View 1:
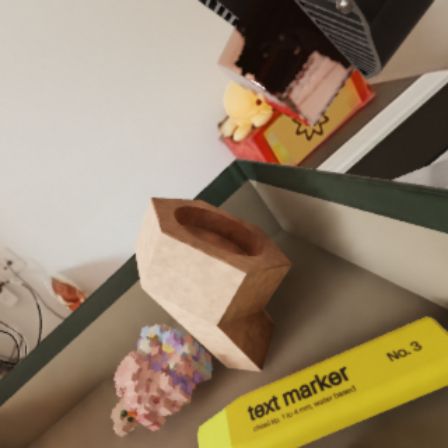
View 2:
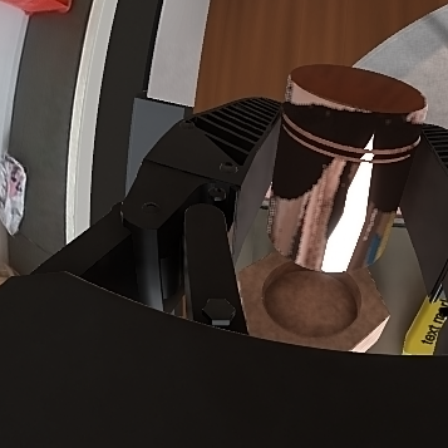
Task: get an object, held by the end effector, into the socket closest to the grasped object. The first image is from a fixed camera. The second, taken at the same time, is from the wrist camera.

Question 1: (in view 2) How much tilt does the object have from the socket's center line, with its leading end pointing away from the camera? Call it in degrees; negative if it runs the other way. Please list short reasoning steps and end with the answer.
Leading end at [325, 233]
50 mm back along its center line: [355, 105]
If it were straight, that would be at [348, 114]
The difference has a component of 11.8 px further from the camera
At about 1.6 px/mm, that's 11.8 / 1.6 = 7.4 mm
Its rear end leans asin(7.4 / 50) = 9° that way, so its leading end points nearer to the camera
Final answer: -9

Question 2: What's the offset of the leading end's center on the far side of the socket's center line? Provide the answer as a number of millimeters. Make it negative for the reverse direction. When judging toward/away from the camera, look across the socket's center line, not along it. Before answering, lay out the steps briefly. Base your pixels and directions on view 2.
View 2: leading end at [325, 233], socket at [312, 295]
View 1: leading end at [264, 97], socket at [219, 229]
Let g be the gap along the axis, d the offset away from view 2's camera, and s the offset to the right in view 2
s ≈ 0.5 mm
In view 2 it looks 23.4 mm out along the axis: 0.55 g + 0.83 d = 23.4
In view 1 it looks 49.1 mm out along the axis: 0.95 g + 0.17 d - 0.26 s = 49.1
Solving: g = 53.1 mm, d = -7.0 mm
Final answer: -7.0
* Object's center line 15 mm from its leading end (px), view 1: [291, 52]
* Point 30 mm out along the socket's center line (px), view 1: [249, 165]
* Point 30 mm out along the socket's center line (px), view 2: [319, 257]
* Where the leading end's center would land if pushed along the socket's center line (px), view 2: [310, 307]
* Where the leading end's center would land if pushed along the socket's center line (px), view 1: [207, 226]
